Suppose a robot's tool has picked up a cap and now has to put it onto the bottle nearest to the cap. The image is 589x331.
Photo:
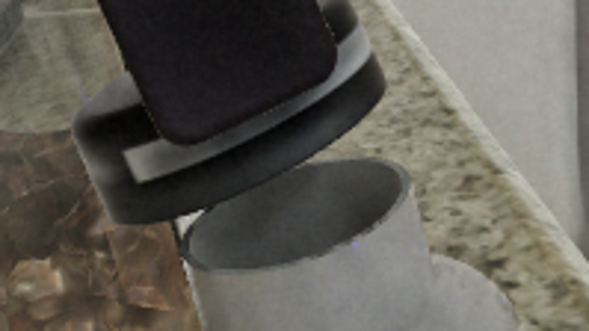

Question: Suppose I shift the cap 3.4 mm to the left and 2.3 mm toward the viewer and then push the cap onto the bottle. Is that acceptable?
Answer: No. That move goes the wrong way. Tilt the cap's back end 8.2° to the right and 5.6° toward the viewer, pivoting on its bottom. Move the cap 3.4 mm to the right and 2.3 mm toward the viewer. Then guide it straight on.
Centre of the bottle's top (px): (296, 210)
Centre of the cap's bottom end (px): (251, 146)
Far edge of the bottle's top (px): (283, 169)
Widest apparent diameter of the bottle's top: 241 px
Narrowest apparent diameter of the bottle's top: 95 px
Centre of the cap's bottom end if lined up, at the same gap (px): (277, 144)
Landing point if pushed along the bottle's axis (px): (269, 212)
